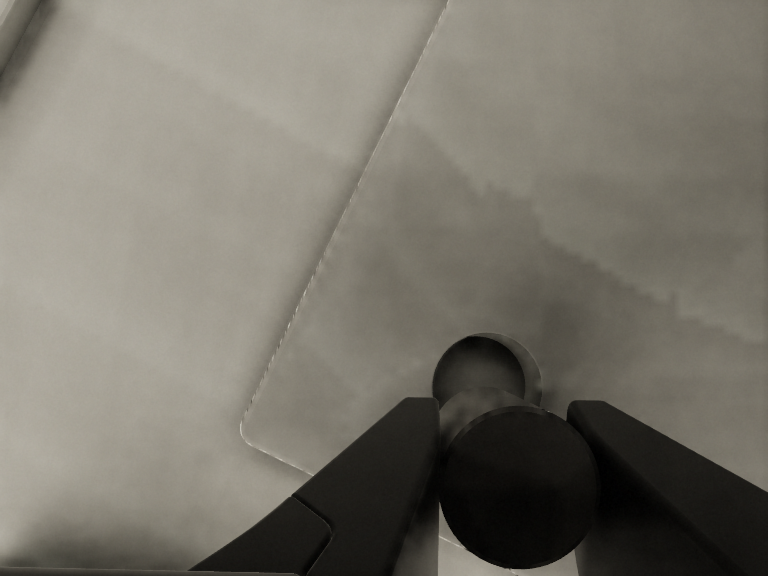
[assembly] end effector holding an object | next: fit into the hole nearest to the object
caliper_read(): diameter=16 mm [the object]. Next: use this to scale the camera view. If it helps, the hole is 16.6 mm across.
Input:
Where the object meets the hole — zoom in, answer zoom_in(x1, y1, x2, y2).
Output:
zoom_in(290, 176, 690, 576)
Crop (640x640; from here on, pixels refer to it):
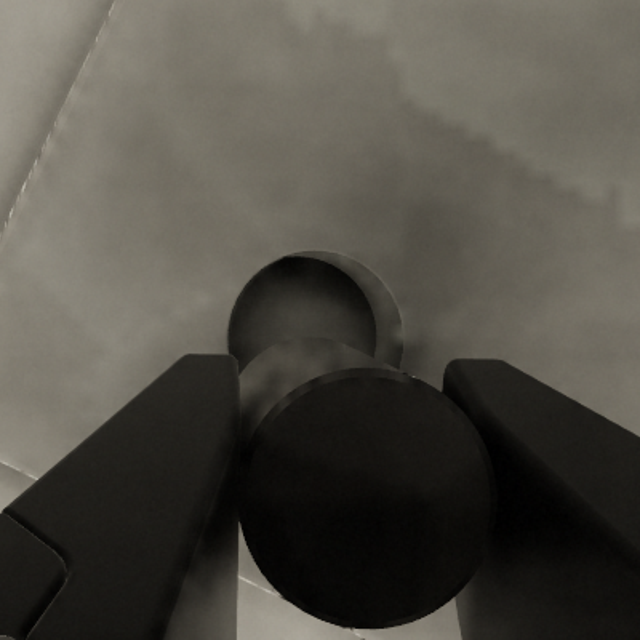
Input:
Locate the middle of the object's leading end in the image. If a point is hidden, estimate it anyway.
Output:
x=310, y=421
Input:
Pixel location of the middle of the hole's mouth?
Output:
x=316, y=338
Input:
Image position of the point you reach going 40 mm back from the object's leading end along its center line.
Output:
x=353, y=478
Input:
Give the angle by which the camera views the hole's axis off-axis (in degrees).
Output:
8 deg
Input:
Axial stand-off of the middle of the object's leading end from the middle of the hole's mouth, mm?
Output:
Hard to tell when looking along the axis: about 0 to 6 mm. A side view would settle it.
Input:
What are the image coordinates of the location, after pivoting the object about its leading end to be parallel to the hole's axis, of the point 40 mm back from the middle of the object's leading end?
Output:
x=392, y=468
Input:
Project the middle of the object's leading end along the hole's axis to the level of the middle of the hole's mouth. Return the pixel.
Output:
x=308, y=420
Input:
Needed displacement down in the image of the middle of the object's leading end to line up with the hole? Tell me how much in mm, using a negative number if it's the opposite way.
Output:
-7.8
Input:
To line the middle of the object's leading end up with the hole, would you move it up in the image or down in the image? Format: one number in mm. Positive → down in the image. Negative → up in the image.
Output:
-7.8
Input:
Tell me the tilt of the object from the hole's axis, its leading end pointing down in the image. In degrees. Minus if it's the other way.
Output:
-1
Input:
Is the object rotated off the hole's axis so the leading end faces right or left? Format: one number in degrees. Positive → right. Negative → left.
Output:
4
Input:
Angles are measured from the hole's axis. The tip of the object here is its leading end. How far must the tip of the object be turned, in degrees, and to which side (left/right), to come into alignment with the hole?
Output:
4 degrees, left
